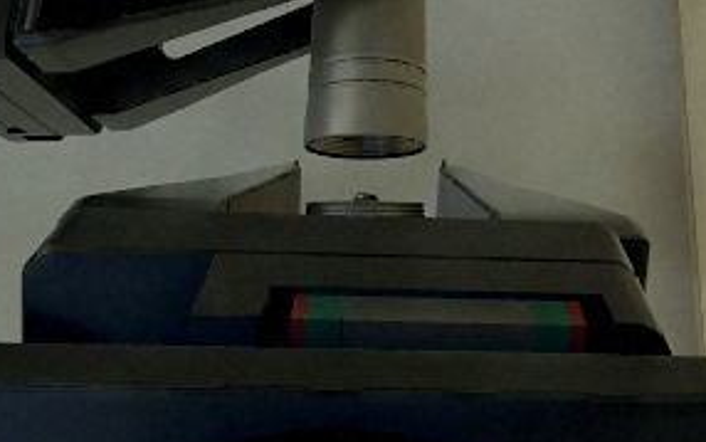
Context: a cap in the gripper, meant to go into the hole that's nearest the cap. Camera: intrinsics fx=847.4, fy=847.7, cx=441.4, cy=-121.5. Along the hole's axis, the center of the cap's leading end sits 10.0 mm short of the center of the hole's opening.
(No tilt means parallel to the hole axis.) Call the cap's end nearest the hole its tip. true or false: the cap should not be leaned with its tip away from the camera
false
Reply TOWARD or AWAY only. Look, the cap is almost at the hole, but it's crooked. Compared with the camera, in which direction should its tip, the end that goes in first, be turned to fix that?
AWAY
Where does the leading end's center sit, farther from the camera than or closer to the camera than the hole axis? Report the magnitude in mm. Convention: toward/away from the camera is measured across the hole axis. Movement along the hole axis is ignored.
Can't tell exactly from this view: probably between 13 mm closer and 2 mm closer. A closer look or another angle would help.
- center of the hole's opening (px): (366,148)
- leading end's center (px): (366,192)
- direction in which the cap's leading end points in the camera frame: [0.00, -0.93, 0.38]
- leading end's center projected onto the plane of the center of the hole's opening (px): (367,140)
